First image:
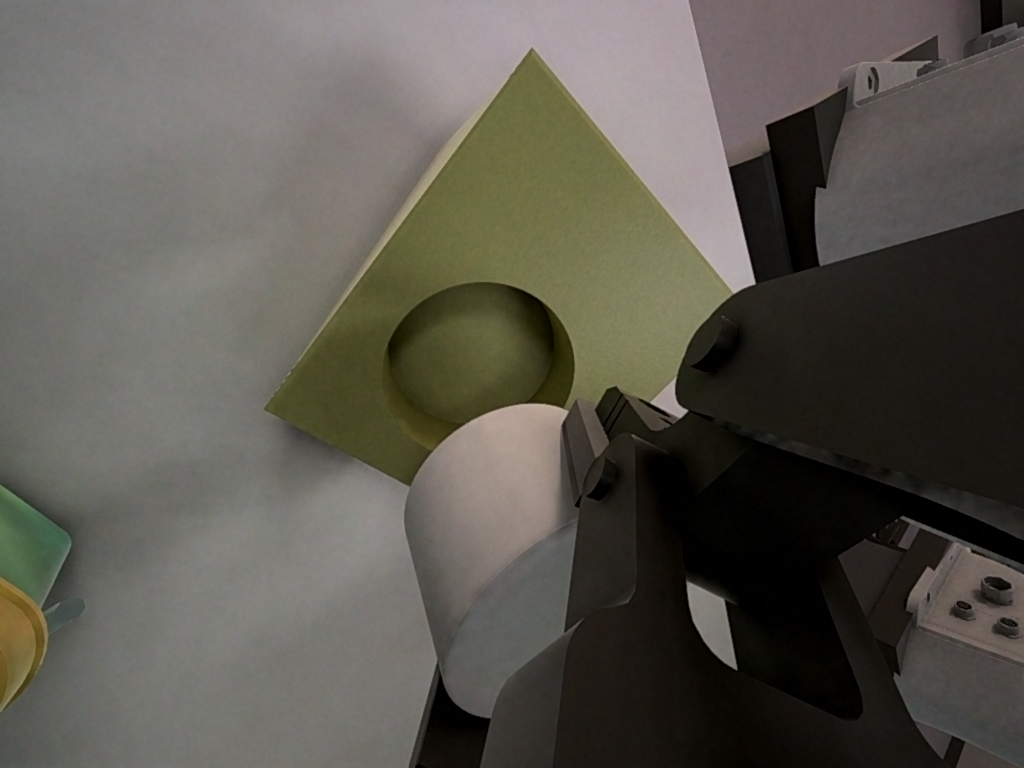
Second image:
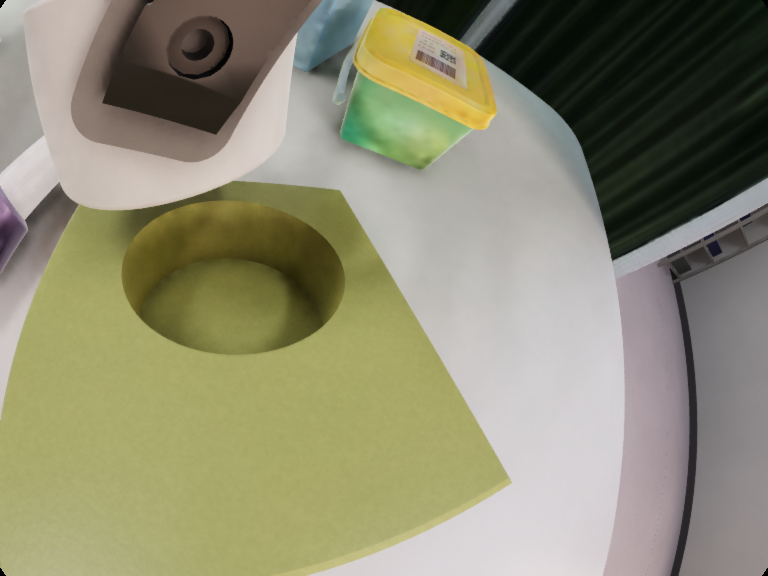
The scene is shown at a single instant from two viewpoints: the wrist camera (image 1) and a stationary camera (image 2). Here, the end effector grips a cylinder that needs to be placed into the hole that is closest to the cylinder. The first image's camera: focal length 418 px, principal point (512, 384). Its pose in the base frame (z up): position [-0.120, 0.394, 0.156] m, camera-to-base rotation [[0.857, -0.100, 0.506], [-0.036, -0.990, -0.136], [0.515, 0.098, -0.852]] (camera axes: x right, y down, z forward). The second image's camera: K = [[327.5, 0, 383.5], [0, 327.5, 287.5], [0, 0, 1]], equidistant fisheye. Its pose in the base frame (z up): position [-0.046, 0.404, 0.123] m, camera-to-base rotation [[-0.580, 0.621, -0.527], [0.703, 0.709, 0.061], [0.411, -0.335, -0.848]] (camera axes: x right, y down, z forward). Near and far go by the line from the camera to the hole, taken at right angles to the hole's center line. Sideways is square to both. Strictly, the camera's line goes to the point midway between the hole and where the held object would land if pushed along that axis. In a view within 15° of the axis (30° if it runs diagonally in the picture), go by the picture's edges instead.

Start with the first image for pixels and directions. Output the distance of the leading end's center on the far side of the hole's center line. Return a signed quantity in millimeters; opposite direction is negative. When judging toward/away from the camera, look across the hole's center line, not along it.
22.9

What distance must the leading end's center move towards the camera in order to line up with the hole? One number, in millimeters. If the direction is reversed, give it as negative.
22.9

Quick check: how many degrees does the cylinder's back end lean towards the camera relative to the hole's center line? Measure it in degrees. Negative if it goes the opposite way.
-4.2

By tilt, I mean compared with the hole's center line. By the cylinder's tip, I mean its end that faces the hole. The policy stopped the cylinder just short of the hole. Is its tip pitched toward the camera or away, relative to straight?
Its tip is pitched toward the camera.

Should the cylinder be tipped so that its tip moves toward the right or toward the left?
Its tip should move toward the right.

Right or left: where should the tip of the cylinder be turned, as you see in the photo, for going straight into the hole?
right
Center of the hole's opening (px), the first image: (482, 379)
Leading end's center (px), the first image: (509, 494)
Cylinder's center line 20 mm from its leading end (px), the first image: (543, 552)
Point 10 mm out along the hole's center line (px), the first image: (486, 394)
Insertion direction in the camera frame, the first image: [-0.19, -0.42, 0.89]
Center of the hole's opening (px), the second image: (234, 258)
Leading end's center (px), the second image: (170, 138)
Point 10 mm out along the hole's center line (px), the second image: (238, 222)
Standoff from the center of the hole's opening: 23.0 mm
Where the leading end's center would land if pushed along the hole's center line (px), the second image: (168, 222)
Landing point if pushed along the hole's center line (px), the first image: (495, 445)
